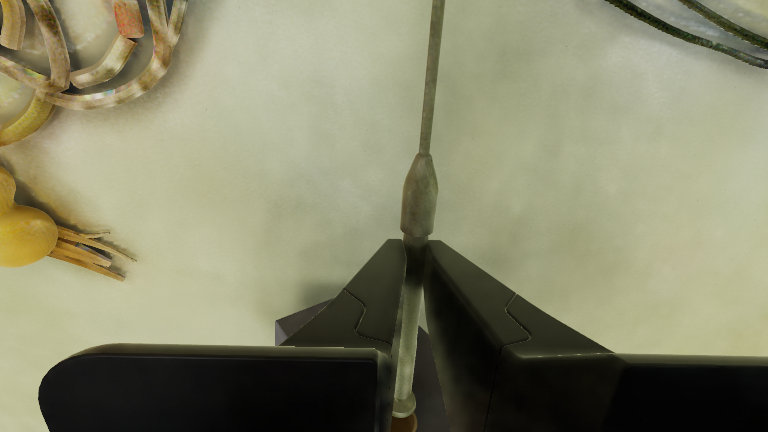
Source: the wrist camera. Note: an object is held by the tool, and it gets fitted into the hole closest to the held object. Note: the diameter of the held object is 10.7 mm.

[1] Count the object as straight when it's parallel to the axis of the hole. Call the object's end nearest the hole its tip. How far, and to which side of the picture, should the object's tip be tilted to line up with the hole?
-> 5° to the left
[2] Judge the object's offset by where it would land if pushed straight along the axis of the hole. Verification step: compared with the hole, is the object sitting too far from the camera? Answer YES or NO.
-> YES
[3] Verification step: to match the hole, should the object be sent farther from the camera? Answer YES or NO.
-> NO
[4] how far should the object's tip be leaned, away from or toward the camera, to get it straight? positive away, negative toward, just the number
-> -2°
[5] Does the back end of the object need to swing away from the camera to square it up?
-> Yes
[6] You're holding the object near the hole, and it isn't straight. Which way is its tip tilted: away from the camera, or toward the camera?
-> away
